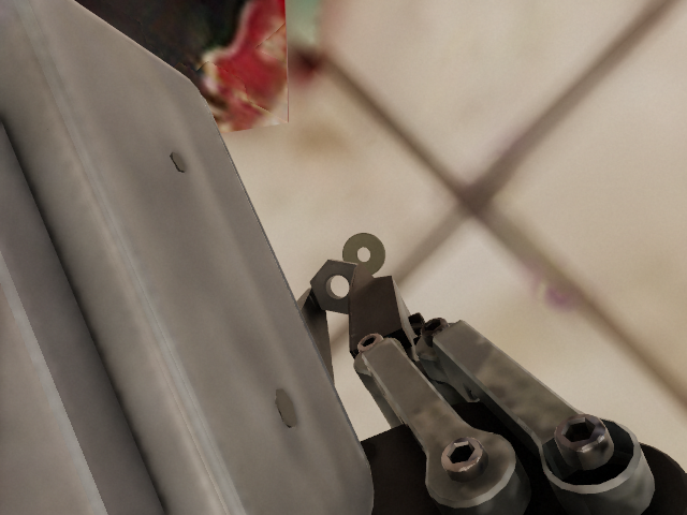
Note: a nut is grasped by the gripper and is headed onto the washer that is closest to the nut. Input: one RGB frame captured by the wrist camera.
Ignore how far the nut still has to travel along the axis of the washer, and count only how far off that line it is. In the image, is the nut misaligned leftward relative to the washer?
No

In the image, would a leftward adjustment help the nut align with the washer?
Yes

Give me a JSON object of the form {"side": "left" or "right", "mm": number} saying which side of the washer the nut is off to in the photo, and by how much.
{"side": "right", "mm": 2.2}

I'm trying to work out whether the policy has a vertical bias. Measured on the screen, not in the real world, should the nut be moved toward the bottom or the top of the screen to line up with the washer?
Top

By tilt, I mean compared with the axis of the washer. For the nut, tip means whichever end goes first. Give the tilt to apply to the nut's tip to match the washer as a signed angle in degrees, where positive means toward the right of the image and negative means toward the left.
+6°

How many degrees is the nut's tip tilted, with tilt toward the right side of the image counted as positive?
-6°
